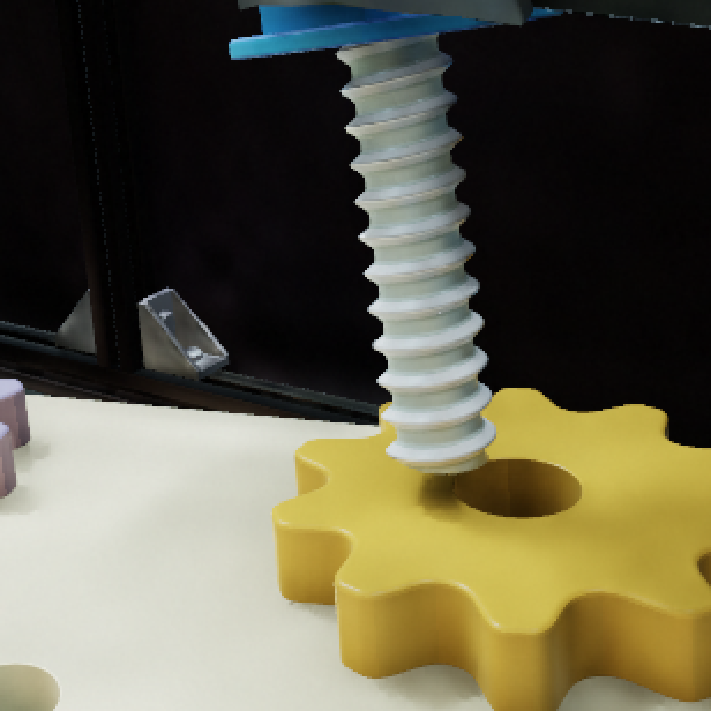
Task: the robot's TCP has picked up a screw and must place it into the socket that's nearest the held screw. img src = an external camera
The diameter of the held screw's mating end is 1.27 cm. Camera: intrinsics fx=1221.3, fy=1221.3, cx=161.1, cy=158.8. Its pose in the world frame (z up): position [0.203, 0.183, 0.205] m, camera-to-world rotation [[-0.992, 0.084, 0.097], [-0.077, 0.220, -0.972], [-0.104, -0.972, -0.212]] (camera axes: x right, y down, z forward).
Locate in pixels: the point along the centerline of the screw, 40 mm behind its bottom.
[393, 98]
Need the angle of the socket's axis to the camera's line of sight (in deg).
62 degrees
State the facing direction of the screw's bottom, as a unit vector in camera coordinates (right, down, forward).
[0.14, 0.99, 0.09]
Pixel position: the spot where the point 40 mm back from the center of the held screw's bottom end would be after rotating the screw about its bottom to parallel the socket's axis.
[415, 102]
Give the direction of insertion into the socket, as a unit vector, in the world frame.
[0.00, 0.00, -1.00]
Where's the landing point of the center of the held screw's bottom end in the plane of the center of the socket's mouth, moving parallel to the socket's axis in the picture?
[439, 491]
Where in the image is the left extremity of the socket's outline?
[453, 485]
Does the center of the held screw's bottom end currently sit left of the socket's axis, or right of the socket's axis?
Left
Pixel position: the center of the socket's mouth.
[516, 486]
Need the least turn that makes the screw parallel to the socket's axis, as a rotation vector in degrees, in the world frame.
[-7, -3, 0]
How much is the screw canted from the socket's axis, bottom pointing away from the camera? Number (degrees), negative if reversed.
-7
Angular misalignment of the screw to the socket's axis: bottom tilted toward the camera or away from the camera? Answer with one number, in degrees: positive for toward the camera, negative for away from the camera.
7
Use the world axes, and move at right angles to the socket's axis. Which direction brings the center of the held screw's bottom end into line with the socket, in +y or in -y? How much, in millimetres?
0 mm
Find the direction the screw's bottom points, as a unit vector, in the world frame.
[-0.04, 0.12, -0.99]
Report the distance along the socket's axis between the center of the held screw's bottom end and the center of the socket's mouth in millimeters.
4 mm
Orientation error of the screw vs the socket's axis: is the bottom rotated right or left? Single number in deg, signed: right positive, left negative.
4
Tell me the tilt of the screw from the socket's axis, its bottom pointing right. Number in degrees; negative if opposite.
4
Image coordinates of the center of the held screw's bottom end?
[437, 460]
